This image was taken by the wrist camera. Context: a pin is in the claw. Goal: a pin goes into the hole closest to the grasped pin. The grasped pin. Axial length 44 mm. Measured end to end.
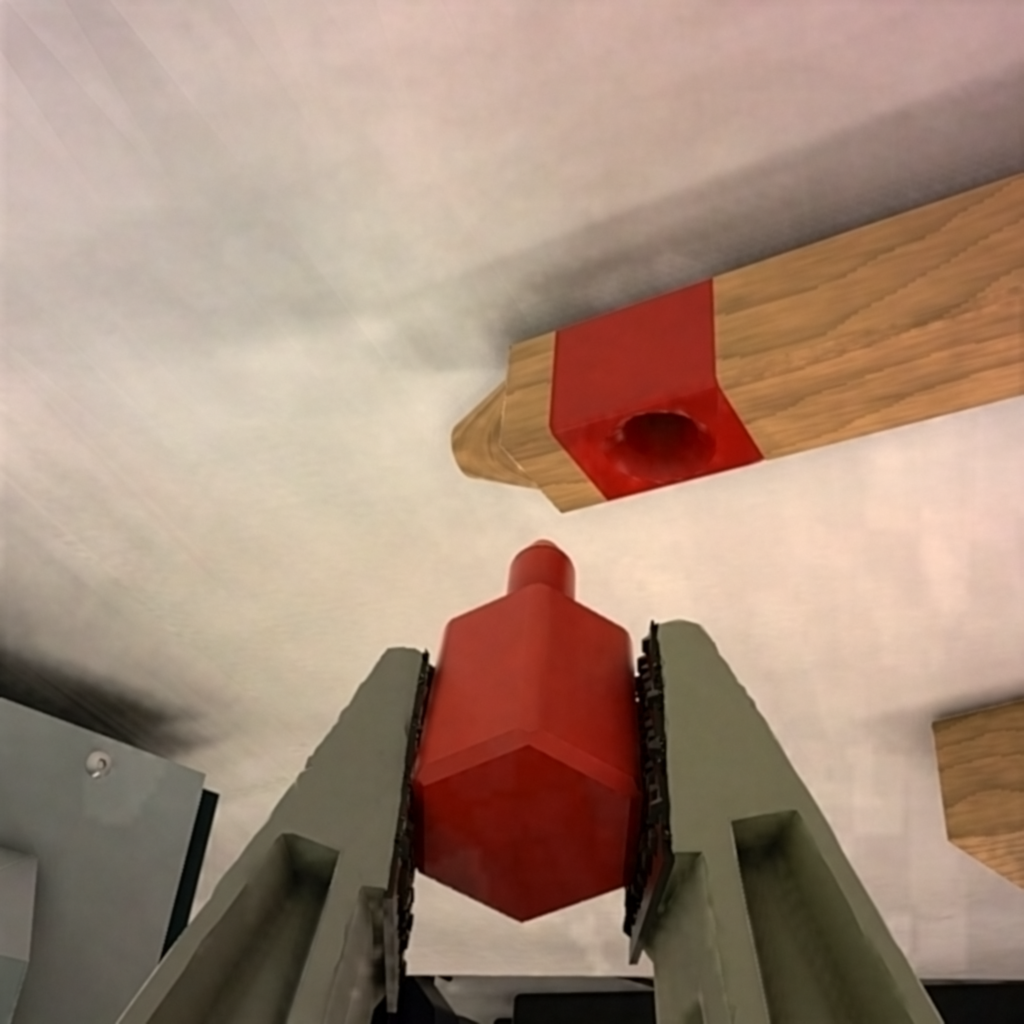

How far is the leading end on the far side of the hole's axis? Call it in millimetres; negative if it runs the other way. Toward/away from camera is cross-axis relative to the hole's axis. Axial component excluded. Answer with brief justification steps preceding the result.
Leading end at [543, 551], hole at [659, 447]
Gap along the axis ≈ 13.7 mm
Pushed straight in, it lands at [550, 450]
Its miss has a component of 6.4 px away from the camera
Scale that way ≈ 5.34 px/mm
Offset = 6.4 / 5.34 = 1.2 mm
So: 1.2
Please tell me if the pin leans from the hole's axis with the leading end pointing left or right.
left
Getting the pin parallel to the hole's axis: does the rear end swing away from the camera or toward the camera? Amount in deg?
29° away
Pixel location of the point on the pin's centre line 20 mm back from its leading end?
[536, 655]
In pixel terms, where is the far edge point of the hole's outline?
[656, 477]
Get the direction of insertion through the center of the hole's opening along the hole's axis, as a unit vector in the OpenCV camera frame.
[0.07, -0.83, 0.56]
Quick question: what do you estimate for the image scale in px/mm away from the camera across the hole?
5.4
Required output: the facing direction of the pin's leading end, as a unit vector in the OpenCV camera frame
[0.06, -0.45, 0.89]
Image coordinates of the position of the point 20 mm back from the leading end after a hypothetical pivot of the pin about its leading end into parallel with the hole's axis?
[531, 722]
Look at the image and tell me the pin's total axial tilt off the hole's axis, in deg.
29
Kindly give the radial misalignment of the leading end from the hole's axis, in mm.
12.4
